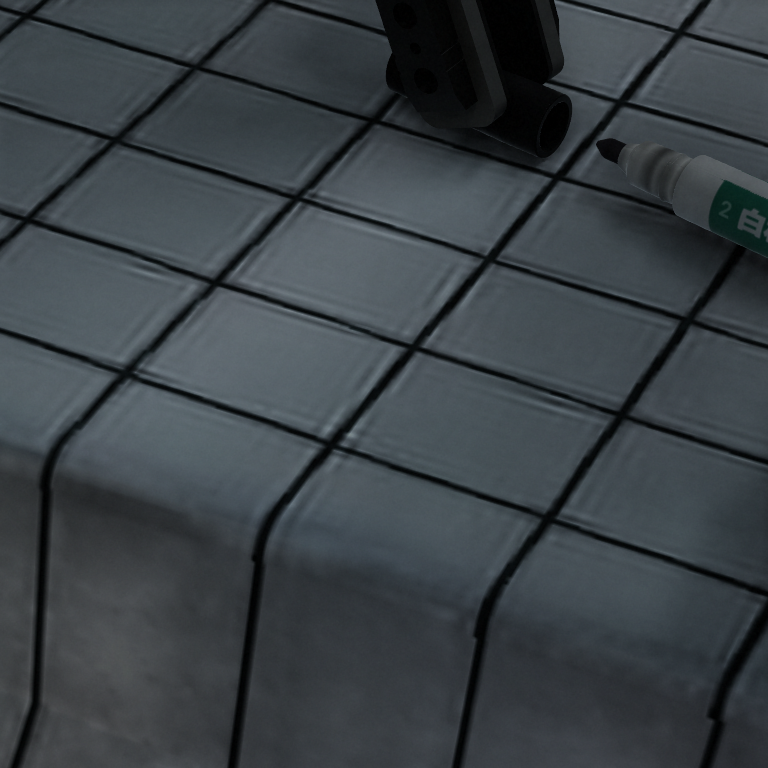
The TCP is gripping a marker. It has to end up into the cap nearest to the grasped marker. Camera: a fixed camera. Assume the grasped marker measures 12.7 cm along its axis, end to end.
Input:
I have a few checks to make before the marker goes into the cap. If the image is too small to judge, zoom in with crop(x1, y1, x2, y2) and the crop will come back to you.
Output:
crop(500, 0, 760, 260)
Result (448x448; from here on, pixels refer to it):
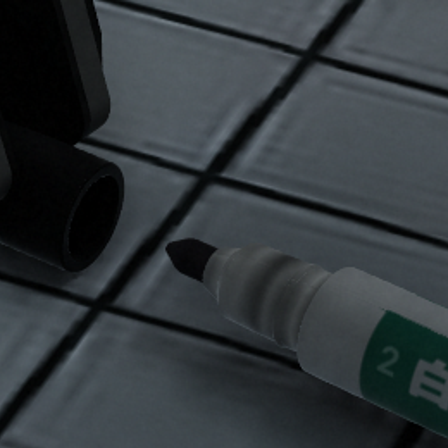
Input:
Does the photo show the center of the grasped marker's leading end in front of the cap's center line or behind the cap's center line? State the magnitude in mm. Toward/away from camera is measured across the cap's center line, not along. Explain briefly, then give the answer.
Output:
Leading end at [167, 246], cap at [93, 218]
Gap along the axis ≈ 13.5 mm
Pushed straight in, it lands at [82, 210]
Its miss has a component of 13.8 px toward the viewer
Scale that way ≈ 3.19 px/mm
Offset = 13.8 / 3.19 = 4.3 mm
=> In front, 4.3 mm
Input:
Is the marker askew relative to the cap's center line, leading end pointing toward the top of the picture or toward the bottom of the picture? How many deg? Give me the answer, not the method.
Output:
Up, 1 degree
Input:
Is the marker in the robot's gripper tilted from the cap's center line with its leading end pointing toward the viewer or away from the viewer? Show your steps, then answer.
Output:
Leading end at [167, 246]
30 mm back along its center line: [355, 331]
If it were straight, that would be at [363, 328]
The difference has a component of 6.0 px toward the viewer
At about 2.9 px/mm, that's 6.0 / 2.9 = 2.1 mm
Its back end leans asin(2.1 / 30) = 4° that way, so its leading end points away from the viewer
=> Away
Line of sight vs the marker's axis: 62 degrees
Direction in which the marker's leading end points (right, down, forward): [-0.77, -0.40, 0.50]
